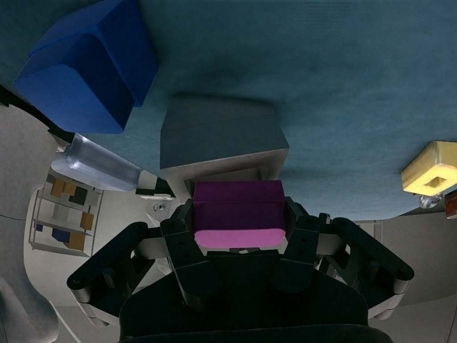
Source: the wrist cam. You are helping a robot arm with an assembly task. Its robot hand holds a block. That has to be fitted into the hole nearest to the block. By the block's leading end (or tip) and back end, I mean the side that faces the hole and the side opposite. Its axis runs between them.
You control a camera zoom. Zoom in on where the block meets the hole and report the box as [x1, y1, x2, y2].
[140, 70, 350, 280]
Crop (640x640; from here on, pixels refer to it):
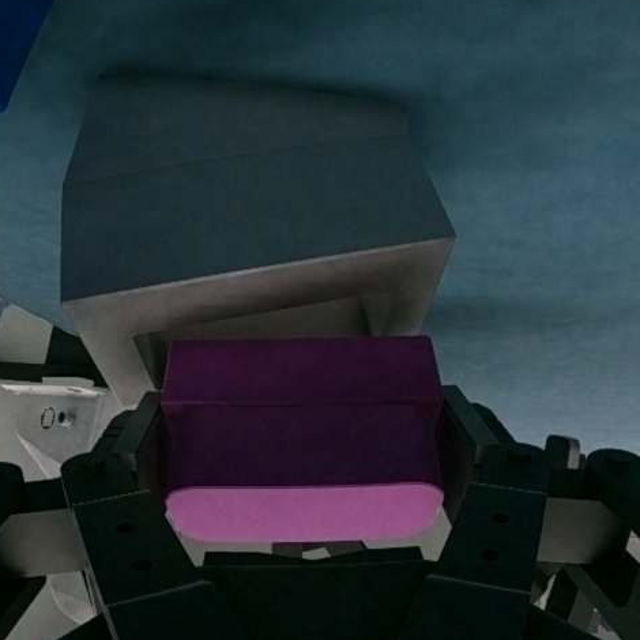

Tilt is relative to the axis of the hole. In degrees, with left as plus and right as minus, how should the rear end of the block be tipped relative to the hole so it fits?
-9°

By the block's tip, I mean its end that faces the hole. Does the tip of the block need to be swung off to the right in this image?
No.

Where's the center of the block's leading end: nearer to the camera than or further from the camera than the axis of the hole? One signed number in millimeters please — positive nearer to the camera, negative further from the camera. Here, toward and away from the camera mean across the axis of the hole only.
-2.2

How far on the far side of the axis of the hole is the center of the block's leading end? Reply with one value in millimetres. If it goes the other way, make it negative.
2.2

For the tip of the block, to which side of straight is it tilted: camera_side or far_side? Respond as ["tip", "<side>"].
["tip", "far_side"]

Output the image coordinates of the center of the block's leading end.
(301, 378)

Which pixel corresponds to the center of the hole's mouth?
(266, 344)

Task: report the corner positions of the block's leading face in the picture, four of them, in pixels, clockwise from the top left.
(169, 338), (432, 334), (413, 410), (187, 414)

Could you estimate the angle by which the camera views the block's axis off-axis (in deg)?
51 degrees

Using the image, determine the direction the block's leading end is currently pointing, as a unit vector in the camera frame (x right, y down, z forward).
[0.01, -0.71, 0.71]

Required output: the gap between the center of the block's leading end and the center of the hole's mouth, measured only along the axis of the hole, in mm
10.4 mm

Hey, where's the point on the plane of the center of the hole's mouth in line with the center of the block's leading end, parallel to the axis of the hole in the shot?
(292, 342)

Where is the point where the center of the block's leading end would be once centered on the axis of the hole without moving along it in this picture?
(274, 380)
